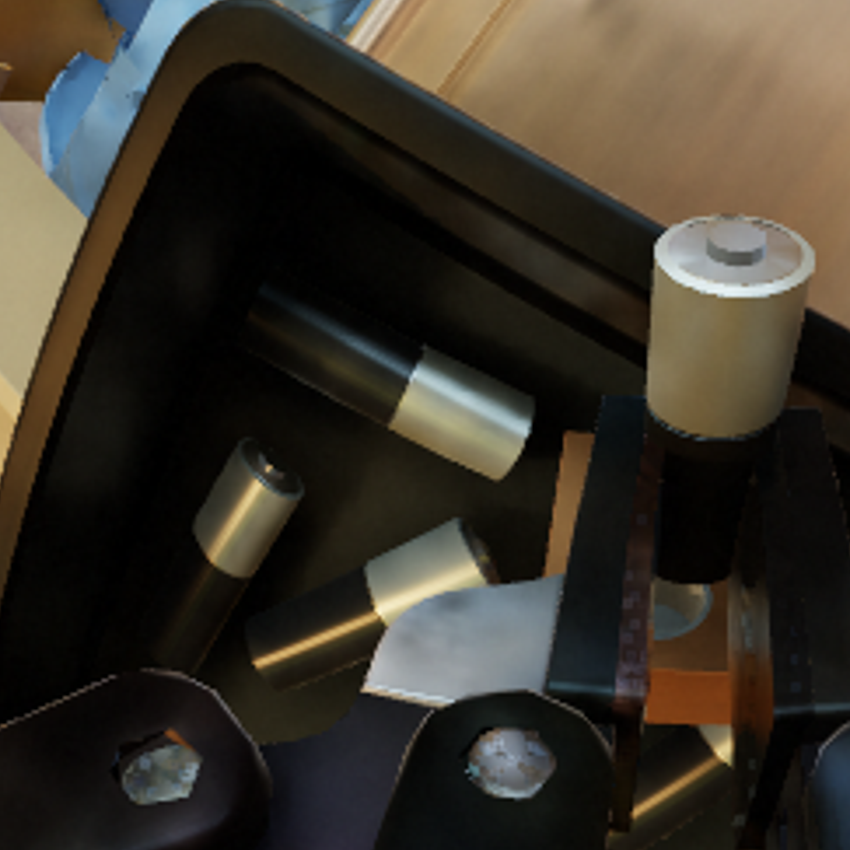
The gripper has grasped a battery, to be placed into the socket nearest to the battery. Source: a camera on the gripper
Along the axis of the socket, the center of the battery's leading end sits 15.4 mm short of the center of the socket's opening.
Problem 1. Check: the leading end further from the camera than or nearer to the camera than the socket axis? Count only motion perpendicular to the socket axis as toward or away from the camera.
nearer
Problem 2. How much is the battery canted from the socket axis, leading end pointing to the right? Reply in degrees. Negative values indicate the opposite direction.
1
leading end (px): (692,552)
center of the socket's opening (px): (647,596)
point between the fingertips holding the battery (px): (700,476)
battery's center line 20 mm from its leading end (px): (708,441)
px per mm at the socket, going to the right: 8.2
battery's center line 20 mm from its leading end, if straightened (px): (711,440)
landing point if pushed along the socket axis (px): (680,614)
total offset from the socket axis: 5 mm
